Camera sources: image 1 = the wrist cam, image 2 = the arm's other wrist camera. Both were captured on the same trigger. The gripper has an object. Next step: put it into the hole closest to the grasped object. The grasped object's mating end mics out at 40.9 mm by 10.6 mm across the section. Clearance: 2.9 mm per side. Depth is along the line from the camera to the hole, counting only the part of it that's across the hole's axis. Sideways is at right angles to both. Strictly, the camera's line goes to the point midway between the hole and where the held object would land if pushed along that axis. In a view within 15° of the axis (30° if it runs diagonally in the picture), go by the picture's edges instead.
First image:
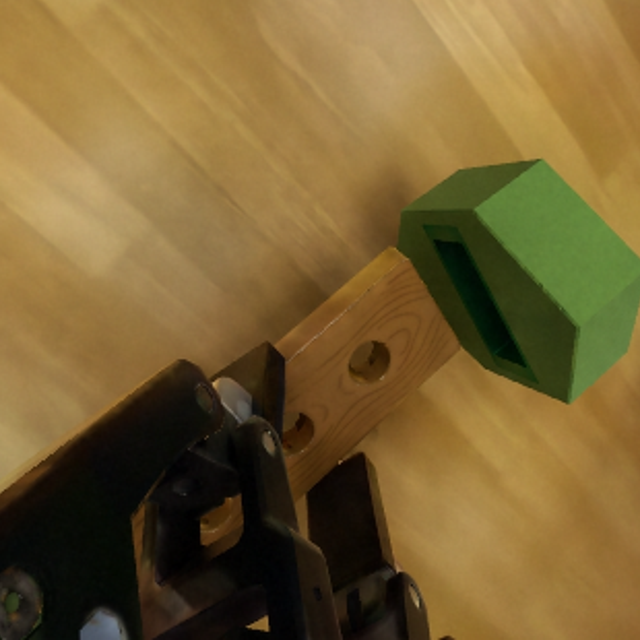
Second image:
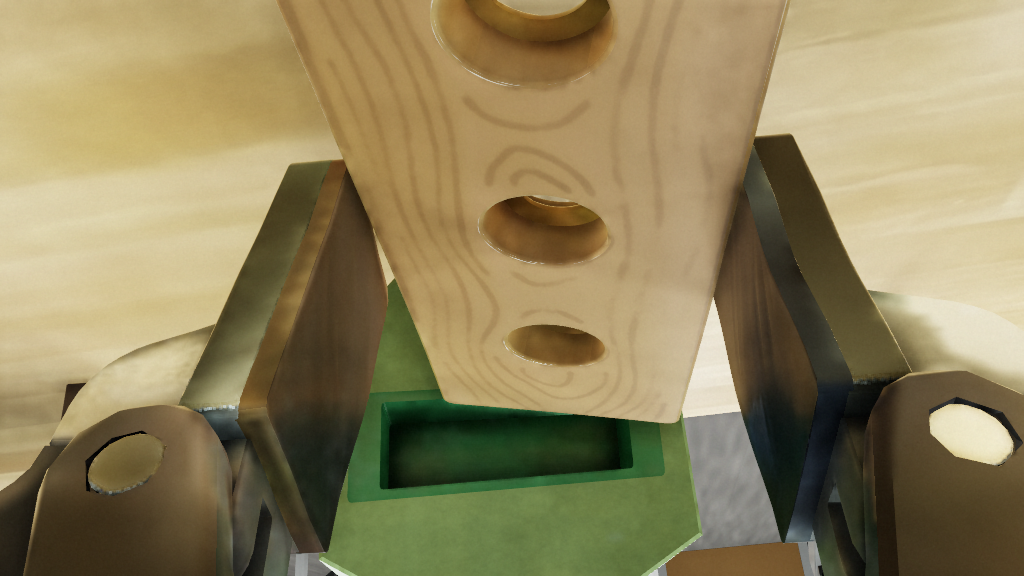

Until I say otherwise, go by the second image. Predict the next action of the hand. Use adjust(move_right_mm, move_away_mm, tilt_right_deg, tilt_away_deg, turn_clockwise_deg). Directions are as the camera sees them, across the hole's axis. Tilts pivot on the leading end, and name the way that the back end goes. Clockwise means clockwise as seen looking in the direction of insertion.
adjust(-8.8, -7.0, 7, -2, -13)
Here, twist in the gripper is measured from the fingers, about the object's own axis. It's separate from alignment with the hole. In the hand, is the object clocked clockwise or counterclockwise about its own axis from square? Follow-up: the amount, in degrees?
clockwise, 9°
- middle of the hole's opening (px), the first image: [479, 303]
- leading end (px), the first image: [430, 295]
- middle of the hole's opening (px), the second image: [506, 437]
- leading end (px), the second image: [563, 390]
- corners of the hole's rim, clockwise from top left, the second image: [380, 402], [624, 389], [635, 473], [379, 489]
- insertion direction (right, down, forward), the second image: [-0.03, 0.45, 0.90]
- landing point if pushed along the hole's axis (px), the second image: [558, 410]
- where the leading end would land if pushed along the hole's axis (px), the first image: [457, 275]
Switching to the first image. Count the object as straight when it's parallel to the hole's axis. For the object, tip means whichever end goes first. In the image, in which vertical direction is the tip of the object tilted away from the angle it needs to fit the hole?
Up
